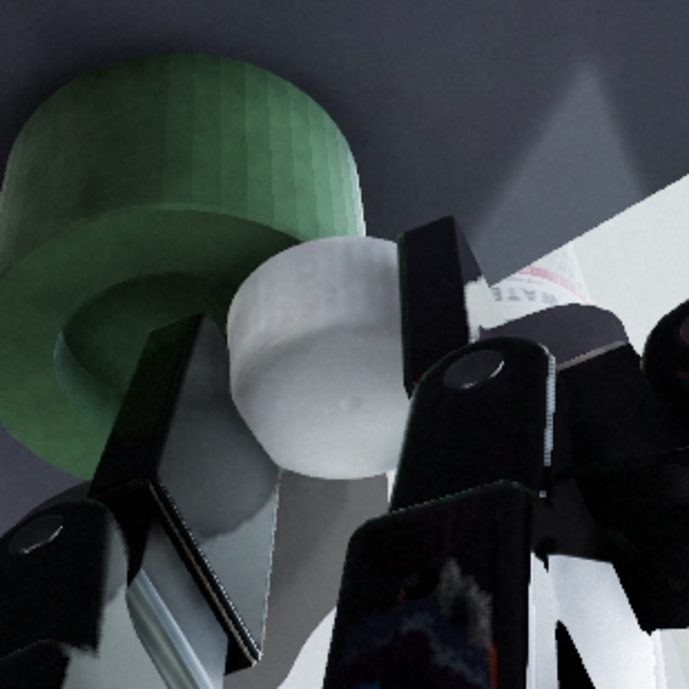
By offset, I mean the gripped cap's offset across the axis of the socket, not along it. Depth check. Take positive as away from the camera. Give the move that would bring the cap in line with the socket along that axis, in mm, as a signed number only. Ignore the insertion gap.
+8
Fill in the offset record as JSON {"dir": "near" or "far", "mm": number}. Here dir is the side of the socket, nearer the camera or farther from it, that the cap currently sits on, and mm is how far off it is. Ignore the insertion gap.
{"dir": "near", "mm": 8}
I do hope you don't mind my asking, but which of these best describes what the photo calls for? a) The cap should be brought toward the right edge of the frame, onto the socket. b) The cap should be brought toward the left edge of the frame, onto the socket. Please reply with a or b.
b
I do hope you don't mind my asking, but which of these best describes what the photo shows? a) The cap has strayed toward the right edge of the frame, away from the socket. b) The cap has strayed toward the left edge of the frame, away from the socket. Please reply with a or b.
a
